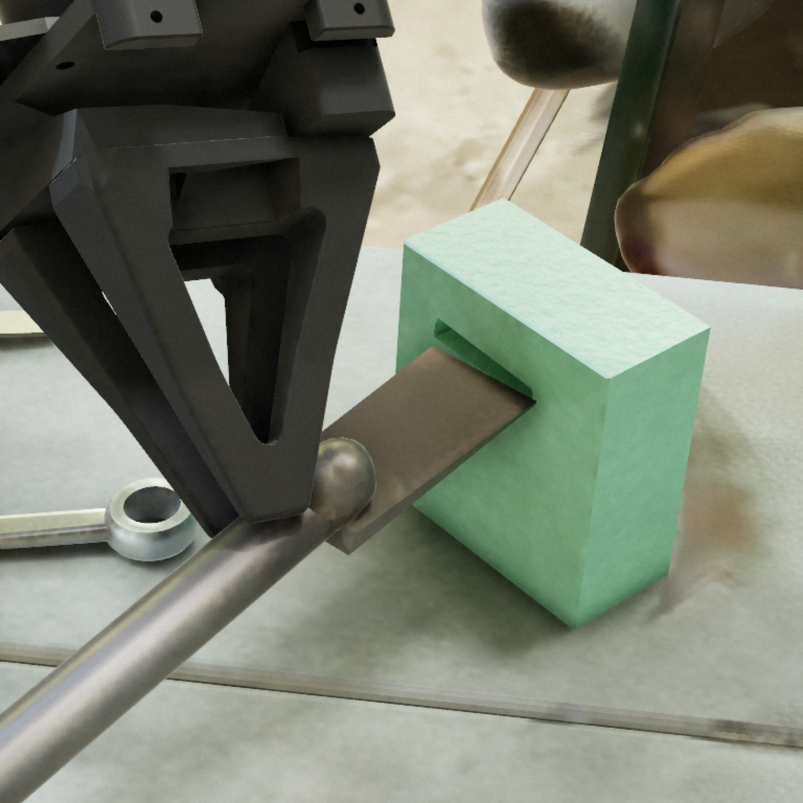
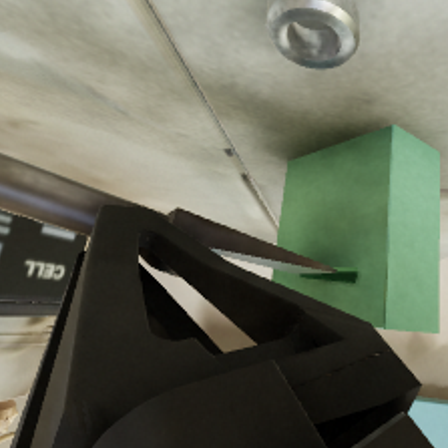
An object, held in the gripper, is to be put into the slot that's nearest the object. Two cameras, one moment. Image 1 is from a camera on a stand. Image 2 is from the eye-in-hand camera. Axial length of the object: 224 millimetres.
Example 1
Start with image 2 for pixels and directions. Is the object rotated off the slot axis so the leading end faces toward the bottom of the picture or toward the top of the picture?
down

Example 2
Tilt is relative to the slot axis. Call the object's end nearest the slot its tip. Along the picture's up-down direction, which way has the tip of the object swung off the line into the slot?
Downward

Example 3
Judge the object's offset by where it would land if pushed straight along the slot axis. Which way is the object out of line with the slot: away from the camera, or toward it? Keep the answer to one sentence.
It is out of line away from the camera.

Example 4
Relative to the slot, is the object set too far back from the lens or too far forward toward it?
Too far back from the lens, 4 mm.

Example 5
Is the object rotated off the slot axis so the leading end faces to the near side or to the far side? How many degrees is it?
9° to the near side
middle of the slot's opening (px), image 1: (482, 359)
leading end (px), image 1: (483, 374)
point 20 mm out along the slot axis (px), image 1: (417, 390)
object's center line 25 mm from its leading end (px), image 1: (413, 432)
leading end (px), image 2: (314, 272)
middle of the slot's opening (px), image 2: (326, 274)
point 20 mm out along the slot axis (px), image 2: (286, 267)
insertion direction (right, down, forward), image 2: [0.75, 0.28, 0.61]
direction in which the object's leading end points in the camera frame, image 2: [0.82, 0.37, 0.45]
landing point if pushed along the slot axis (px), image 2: (319, 273)
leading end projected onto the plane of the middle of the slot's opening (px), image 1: (493, 369)

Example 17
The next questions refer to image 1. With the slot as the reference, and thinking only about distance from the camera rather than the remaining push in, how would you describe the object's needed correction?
Further from the camera

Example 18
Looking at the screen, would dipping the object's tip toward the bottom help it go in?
Yes
